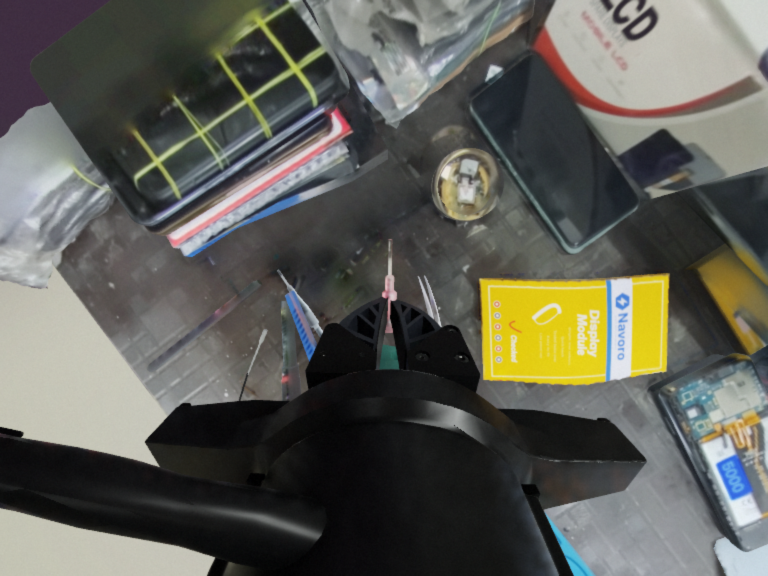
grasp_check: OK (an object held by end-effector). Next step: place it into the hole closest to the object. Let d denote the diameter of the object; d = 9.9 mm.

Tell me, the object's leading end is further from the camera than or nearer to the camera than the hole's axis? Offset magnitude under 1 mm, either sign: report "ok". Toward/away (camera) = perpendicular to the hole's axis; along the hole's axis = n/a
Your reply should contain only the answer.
Nearer
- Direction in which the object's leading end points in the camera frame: [-0.01, 0.94, 0.33]
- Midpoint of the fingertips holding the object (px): [389, 303]
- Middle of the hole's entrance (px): [396, 355]
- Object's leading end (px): [388, 329]
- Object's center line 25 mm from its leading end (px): [389, 297]
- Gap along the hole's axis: 24.7 mm
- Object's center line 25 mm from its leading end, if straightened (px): [388, 297]

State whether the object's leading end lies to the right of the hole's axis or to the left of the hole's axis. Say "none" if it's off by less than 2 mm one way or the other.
Left

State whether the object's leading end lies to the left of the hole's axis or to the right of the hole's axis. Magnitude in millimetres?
Left, 5.9 mm
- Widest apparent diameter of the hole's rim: 14 px
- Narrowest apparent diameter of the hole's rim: 8 px
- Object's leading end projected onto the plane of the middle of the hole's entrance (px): [389, 358]
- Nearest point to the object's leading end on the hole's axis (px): [396, 327]
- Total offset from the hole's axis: 6.8 mm
